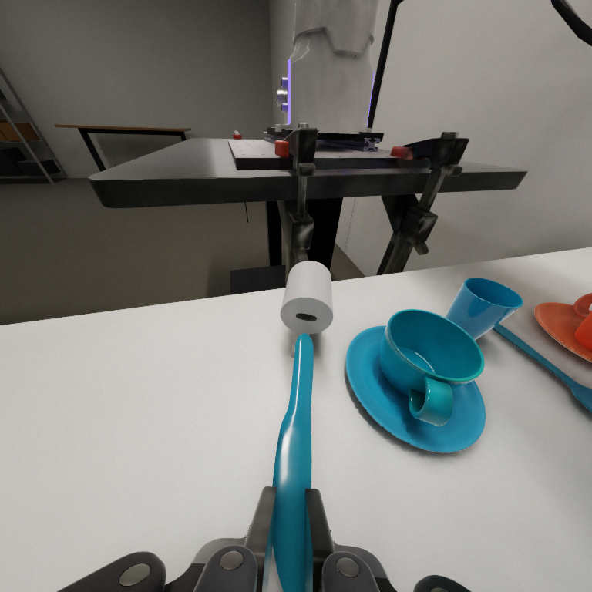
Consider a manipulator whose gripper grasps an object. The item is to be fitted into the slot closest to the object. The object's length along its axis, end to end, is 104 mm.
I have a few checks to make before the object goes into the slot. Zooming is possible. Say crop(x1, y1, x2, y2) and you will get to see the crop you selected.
crop(250, 300, 360, 410)
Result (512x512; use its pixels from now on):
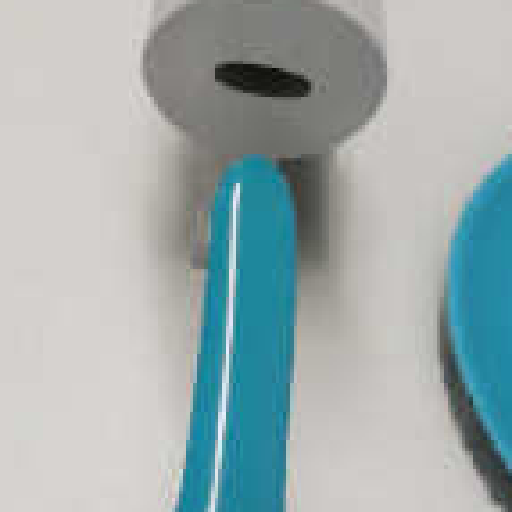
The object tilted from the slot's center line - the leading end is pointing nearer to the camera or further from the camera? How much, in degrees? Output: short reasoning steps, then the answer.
Leading end at (256, 158)
30 mm back along its center line: (242, 370)
If it were straight, that would be at (239, 355)
The difference has a component of 16.3 px further from the camera
At about 4.02 px/mm, that's 16.3 / 4.02 = 4.1 mm
Its tail end leans asin(4.1 / 30) = 8° that way, so its leading end points nearer to the camera
=> nearer, 8°
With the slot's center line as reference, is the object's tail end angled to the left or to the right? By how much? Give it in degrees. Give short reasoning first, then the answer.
Leading end at (256, 158)
30 mm back along its center line: (242, 370)
If it were straight, that would be at (239, 355)
The difference has a component of 3.8 px to the right
At about 8.2 px/mm, that's 3.8 / 8.2 = 0.5 mm
Its tail end leans asin(0.5 / 30) = 1° that way, so its leading end points to the left
=> right, 1°
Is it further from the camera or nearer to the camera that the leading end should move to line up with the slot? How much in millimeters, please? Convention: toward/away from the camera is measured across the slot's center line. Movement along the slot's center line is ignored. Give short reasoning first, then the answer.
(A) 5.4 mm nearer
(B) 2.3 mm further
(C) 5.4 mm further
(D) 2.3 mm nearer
Leading end at (256, 158), slot at (262, 80)
Gap along the axis ≈ 10.5 mm
Pushed straight in, it lands at (261, 104)
Its miss has a component of 24.2 px further from the camera
Scale that way ≈ 4.49 px/mm
Offset = 24.2 / 4.49 = 5.4 mm
=> A
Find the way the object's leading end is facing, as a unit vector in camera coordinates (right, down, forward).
[0.09, -0.74, 0.66]
